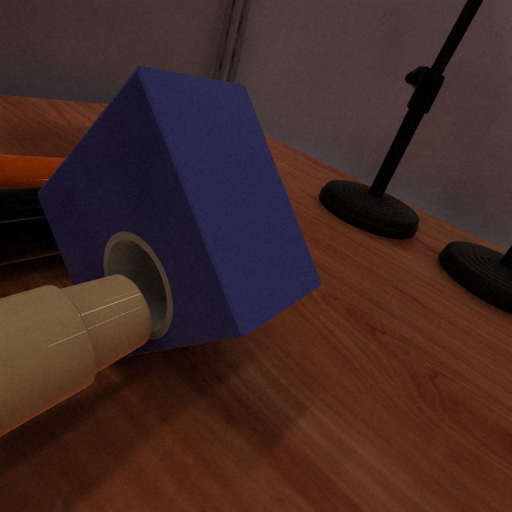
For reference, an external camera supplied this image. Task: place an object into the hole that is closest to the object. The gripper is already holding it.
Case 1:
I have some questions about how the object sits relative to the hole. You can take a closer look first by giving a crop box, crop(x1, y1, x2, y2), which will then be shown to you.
crop(0, 190, 260, 450)
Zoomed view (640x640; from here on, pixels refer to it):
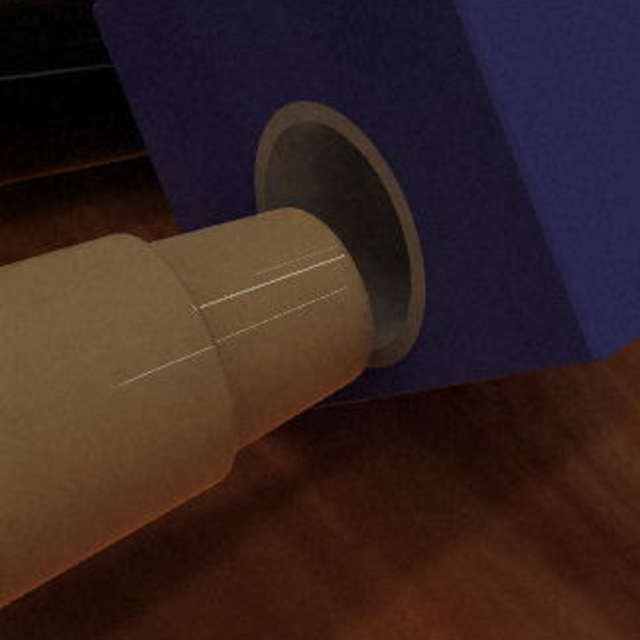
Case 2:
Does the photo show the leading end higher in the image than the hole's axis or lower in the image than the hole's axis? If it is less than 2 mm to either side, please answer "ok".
Lower
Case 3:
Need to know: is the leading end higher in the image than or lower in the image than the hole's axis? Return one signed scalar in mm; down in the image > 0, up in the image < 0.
+6.3
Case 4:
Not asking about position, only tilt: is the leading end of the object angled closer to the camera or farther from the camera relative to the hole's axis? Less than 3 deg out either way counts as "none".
none
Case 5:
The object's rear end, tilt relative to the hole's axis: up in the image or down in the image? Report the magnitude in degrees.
0 deg
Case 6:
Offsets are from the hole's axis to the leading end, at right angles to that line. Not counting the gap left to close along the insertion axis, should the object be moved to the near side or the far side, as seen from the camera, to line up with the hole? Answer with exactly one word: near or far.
near
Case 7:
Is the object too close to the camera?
No.
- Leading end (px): (318, 293)
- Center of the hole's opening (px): (332, 238)
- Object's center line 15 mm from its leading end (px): (211, 339)
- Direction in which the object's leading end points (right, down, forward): [0.60, -0.25, 0.76]
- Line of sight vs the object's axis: 62 deg
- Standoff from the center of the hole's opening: 2.8 mm
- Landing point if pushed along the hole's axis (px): (336, 286)
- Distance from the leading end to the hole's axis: 7.3 mm
